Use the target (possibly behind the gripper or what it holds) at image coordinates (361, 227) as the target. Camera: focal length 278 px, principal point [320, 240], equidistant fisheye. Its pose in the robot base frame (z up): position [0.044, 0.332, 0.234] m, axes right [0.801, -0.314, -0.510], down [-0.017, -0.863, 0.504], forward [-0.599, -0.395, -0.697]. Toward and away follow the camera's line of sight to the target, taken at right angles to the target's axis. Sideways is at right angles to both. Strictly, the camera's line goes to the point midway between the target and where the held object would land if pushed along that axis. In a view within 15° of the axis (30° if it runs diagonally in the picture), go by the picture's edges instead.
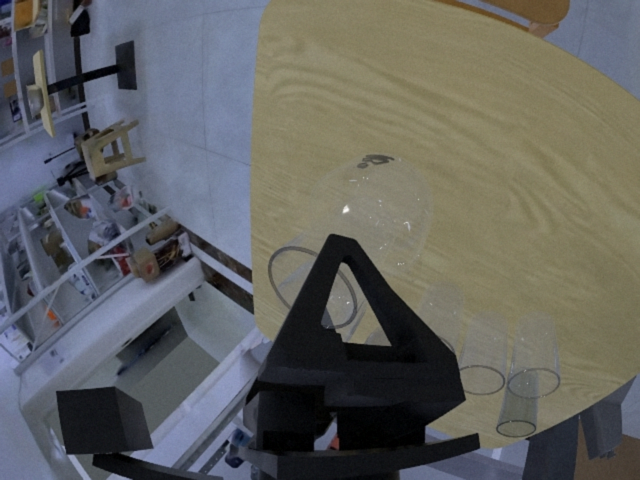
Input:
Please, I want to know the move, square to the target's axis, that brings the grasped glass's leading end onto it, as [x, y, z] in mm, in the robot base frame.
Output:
[-5.6, -4.1, 0.0]

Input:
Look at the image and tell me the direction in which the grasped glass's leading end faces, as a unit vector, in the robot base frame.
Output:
[-0.02, -0.01, -1.00]

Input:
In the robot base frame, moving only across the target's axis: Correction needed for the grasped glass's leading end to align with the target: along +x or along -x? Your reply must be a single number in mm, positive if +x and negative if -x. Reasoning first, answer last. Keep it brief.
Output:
Move right ≈ -0.5 mm, along [0.65, -0.76, 0.00]
Move farther from the camera ≈ 6.9 mm, along [-0.76, -0.65, 0.00]
x: -0.5 × 0.65 + 6.9 × -0.76 = -5.6 mm
Final answer: -5.6

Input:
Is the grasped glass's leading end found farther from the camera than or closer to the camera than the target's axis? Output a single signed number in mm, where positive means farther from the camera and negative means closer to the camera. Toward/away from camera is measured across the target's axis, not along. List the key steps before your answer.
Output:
Leading end at [365, 224], target at [361, 227]
Gap along the axis ≈ 2.5 mm
Pushed straight in, it lands at [367, 222]
Its miss has a component of 7.5 px closer to the camera
Scale that way ≈ 1.08 px/mm
Offset = 7.5 / 1.08 = 6.9 mm
Final answer: -6.9

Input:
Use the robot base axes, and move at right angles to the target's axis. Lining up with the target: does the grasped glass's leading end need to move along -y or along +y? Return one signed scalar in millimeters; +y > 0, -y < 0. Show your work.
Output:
Move right ≈ -0.5 mm, along [0.65, -0.76, 0.00]
Move farther from the camera ≈ 6.9 mm, along [-0.76, -0.65, 0.00]
y: -0.5 × -0.76 + 6.9 × -0.65 = -4.1 mm
Final answer: -4.1

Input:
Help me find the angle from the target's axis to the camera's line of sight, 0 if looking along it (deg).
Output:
38

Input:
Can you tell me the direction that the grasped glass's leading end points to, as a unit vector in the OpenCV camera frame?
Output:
[0.50, -0.50, 0.71]

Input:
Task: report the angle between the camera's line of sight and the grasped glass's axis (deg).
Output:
36

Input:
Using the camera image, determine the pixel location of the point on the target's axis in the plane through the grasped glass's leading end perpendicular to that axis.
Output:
[360, 229]

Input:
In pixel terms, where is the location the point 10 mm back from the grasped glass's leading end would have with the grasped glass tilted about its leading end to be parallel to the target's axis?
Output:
[360, 230]

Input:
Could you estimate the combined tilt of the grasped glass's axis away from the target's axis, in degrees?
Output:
1
